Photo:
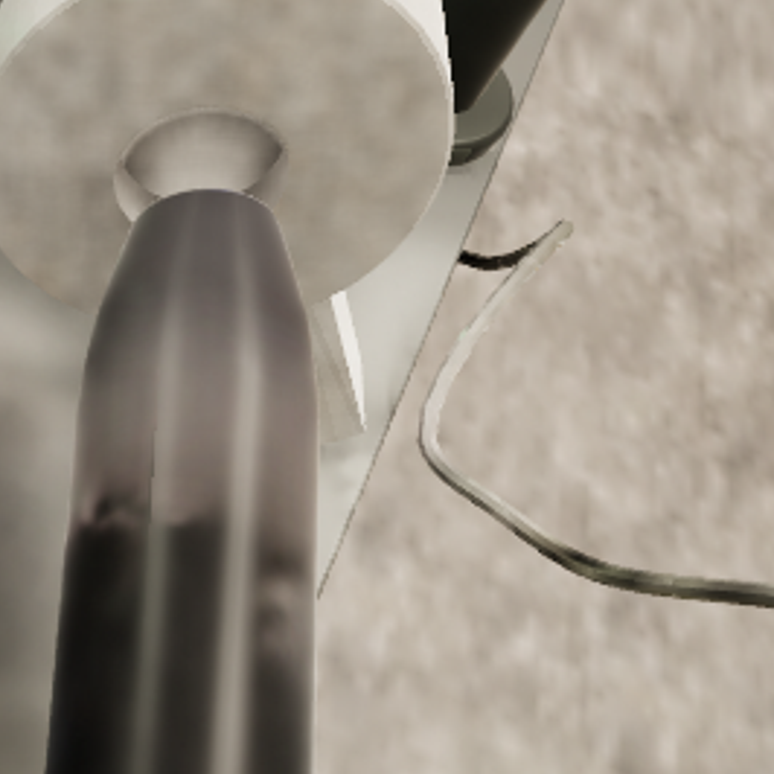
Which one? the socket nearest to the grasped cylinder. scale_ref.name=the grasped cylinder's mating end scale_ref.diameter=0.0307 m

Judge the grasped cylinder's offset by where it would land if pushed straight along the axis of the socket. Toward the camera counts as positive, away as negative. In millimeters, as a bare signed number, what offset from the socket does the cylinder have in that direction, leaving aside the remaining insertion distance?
5
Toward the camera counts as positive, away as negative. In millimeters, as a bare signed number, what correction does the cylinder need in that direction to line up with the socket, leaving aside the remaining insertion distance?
-5
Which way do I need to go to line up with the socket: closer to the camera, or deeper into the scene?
Deeper into the scene.
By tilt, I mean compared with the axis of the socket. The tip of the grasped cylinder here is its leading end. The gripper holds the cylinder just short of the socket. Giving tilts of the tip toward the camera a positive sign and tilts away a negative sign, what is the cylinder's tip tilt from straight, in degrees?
+10°
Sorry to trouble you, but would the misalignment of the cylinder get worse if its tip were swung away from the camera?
No
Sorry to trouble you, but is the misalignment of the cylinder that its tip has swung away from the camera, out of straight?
No
